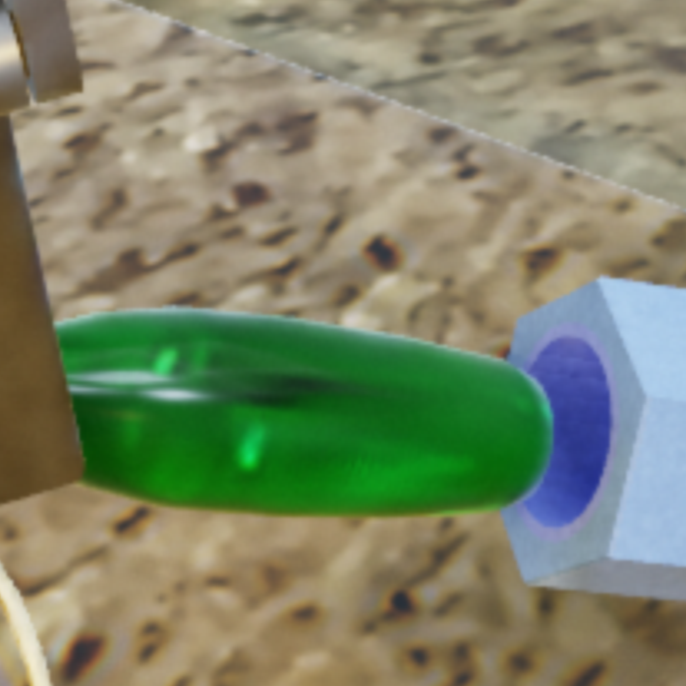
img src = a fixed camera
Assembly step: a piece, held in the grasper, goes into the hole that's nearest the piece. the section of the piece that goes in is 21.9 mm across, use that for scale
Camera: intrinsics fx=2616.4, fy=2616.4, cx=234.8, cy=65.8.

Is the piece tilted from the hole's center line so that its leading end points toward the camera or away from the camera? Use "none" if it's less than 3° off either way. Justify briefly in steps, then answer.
If it were straight, the piece would be seen about 61° from end-on
It's seen about 55° from end-on
Its rear end leans 61 - 55 = 6° toward the camera, so its leading end points away from the camera
Answer: away
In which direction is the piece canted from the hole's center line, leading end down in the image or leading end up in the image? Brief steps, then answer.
Leading end at (526, 439)
50 mm back along its center line: (167, 405)
If it were straight, that would be at (153, 392)
The difference has a component of 11.5 px down in the image
At about 8.72 px/mm, that's 11.5 / 8.72 = 1.3 mm
Its rear end leans asin(1.3 / 50) = 1° that way, so its leading end points up in the image
Answer: up
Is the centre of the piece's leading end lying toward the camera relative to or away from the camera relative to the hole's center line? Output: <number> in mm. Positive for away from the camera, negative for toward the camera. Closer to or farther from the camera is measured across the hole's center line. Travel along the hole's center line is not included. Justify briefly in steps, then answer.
Leading end at (526, 439), hole at (560, 431)
Gap along the axis ≈ 6.3 mm
Pushed straight in, it lands at (571, 444)
Its miss has a component of 12.1 px toward the camera
Scale that way ≈ 4.08 px/mm
Offset = 12.1 / 4.08 = 3.0 mm
Answer: -3.0
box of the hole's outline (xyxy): [512, 335, 611, 528]
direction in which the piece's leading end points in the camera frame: [0.88, 0.14, 0.46]
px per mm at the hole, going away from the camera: 4.0
